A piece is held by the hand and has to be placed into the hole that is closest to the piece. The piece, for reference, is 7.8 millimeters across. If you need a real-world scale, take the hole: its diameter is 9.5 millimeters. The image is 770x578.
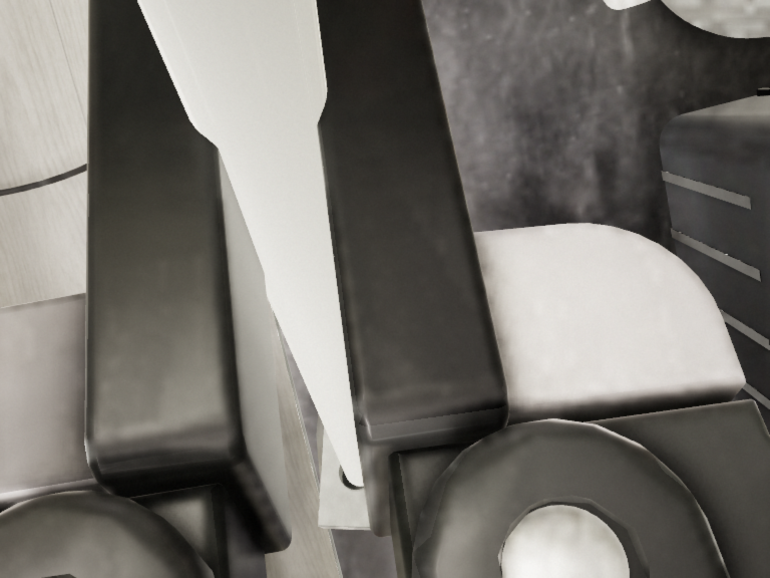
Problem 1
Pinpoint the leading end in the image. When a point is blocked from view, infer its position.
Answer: (360, 470)
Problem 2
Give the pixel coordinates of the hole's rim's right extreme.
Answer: (373, 472)
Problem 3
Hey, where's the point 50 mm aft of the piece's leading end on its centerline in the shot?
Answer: (352, 442)
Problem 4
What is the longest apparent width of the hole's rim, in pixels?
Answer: 35 px
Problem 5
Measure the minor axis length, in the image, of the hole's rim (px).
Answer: 34 px
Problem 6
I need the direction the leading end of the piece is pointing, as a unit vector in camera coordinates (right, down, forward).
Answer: [0.00, 0.31, 0.95]
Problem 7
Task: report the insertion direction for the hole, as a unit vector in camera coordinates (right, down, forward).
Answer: [0.02, 0.30, 0.95]
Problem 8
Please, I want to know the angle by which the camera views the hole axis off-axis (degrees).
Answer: 6.3 degrees
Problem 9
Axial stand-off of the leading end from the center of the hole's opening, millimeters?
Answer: Can't tell exactly from nearly end-on: about 7 to 33 mm. A side view would settle it.
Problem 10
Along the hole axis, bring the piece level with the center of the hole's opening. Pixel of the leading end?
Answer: (363, 476)
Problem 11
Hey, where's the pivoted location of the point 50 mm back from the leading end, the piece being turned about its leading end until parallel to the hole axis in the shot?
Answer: (348, 446)
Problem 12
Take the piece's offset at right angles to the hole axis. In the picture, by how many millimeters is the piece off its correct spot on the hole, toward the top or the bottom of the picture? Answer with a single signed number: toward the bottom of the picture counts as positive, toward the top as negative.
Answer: +1.2 mm
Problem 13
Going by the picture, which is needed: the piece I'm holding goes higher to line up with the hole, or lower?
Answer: higher
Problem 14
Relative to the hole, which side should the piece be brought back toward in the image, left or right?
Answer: Left
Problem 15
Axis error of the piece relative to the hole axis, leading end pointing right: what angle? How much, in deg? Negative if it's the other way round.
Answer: -1.0
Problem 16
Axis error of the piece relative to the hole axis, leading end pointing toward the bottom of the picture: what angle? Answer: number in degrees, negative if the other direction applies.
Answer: 0.8
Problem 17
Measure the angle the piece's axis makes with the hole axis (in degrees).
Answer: 1.3 degrees
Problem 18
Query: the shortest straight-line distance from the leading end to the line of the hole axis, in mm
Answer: 2.3 mm
